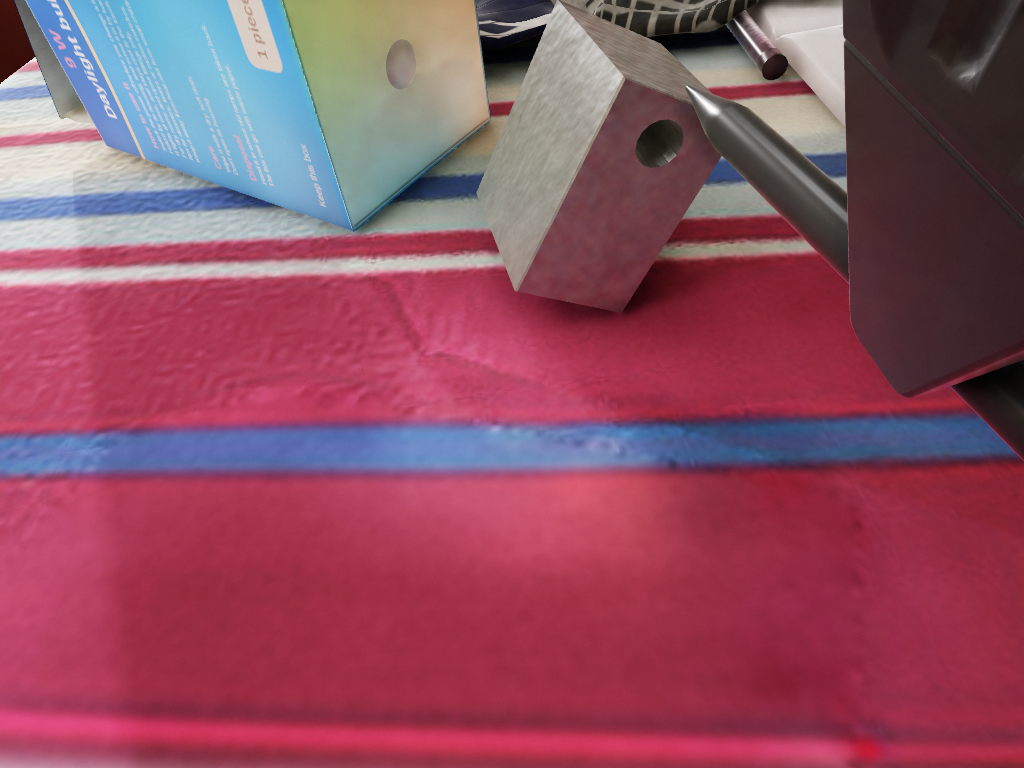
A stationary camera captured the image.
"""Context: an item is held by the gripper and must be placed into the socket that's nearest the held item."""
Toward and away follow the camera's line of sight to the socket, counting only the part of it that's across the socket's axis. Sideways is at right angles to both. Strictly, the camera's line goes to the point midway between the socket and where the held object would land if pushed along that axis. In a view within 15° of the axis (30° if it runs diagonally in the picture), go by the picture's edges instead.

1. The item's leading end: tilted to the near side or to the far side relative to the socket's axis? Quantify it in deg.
0°

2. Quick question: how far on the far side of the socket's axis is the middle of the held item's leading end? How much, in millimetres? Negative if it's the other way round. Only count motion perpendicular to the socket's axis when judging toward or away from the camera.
-5

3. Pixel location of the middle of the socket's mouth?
(659, 144)

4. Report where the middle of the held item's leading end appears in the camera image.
(687, 87)

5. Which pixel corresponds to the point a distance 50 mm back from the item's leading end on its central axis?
(863, 251)

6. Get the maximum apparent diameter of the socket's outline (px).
55 px

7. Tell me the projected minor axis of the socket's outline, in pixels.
40 px

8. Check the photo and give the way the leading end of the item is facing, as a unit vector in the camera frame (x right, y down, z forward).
[-0.25, -0.69, 0.68]

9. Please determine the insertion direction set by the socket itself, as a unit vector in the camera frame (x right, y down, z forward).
[-0.24, -0.70, 0.67]

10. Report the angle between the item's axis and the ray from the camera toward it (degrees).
35°

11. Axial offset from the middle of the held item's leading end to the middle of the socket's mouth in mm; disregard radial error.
0 mm

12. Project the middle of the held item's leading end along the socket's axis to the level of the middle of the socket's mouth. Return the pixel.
(686, 87)

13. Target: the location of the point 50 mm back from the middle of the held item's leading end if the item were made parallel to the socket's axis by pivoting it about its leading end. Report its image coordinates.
(855, 258)
